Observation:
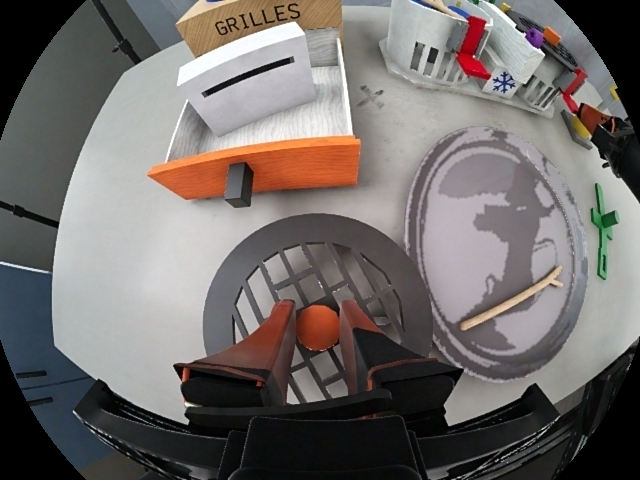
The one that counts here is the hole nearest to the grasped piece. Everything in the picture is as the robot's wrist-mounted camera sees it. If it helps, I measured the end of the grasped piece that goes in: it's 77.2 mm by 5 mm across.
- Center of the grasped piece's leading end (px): [268, 225]
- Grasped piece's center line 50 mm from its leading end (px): [300, 291]
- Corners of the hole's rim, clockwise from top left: [204, 91], [289, 57], [290, 63], [207, 96]
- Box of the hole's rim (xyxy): [204, 57, 290, 96]
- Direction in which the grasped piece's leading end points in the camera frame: [-0.45, -0.84, 0.30]
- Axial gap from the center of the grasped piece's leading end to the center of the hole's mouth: 131.6 mm
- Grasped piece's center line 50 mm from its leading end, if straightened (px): [290, 296]
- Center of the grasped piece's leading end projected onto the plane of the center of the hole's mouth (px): [240, 102]
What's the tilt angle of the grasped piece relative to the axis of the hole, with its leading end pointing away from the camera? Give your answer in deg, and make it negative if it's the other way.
6
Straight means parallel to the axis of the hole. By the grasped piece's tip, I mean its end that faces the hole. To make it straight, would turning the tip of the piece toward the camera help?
Yes
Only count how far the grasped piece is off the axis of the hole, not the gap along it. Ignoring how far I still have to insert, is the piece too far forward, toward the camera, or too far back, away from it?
It's too far back.
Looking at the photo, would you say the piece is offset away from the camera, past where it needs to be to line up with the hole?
Yes
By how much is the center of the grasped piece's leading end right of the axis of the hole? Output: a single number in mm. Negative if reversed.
-11.3
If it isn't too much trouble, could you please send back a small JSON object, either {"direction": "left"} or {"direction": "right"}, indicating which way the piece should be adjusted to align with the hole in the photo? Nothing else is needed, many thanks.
{"direction": "right"}
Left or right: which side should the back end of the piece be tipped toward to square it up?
Left
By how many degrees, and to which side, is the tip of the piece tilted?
8° to the left
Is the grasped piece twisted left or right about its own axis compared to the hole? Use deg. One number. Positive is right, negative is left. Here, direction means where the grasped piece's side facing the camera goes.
9
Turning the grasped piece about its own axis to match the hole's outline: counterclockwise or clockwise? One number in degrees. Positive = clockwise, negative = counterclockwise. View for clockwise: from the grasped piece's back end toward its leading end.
-9
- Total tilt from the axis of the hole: 10°
